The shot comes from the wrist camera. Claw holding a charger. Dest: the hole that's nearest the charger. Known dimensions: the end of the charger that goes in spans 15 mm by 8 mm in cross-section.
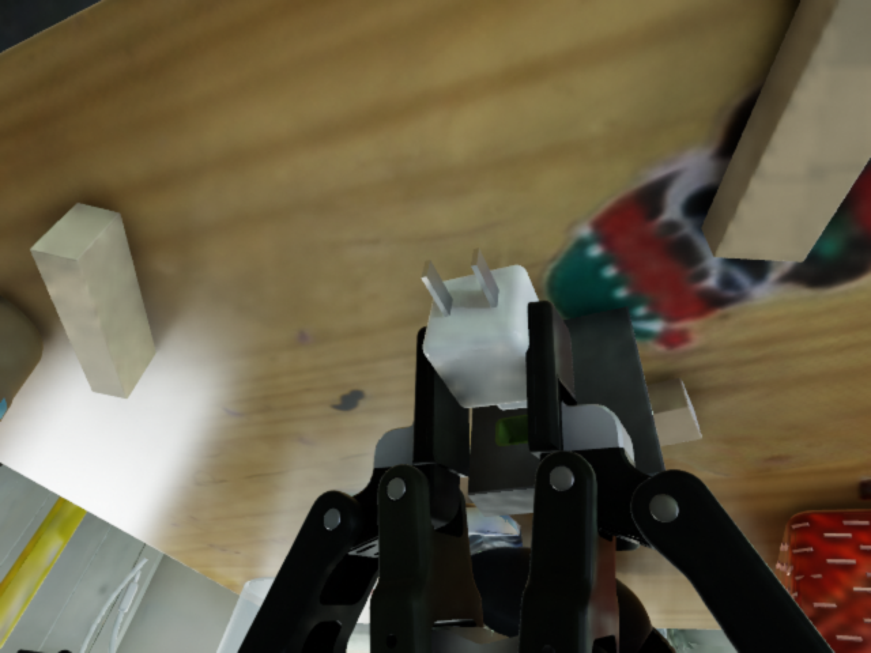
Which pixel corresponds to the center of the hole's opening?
(523, 428)
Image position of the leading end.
(523, 399)
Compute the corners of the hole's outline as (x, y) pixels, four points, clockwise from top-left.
(499, 420), (548, 412), (549, 437), (498, 444)
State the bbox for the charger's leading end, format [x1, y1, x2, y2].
[499, 385, 547, 412]
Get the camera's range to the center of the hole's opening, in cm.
16.8 cm
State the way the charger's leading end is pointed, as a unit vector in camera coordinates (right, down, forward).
[0.41, 0.65, 0.64]
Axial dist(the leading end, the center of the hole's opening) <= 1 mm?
no
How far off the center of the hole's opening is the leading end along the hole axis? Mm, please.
9 mm
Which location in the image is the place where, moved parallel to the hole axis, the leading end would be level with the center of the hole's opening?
(532, 416)
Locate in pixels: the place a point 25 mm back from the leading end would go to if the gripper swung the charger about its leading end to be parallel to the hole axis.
(497, 346)
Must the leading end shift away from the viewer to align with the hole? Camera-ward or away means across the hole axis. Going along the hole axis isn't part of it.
no
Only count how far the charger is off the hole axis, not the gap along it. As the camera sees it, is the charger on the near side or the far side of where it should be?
the far side
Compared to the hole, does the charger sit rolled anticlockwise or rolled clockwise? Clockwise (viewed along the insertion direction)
clockwise
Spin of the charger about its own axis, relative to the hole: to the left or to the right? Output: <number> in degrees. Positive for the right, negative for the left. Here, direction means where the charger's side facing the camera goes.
-4
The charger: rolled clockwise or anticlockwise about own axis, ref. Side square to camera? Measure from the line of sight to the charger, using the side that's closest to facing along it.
clockwise
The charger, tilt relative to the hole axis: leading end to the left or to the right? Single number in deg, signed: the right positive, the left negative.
+1
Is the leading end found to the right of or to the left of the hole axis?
right
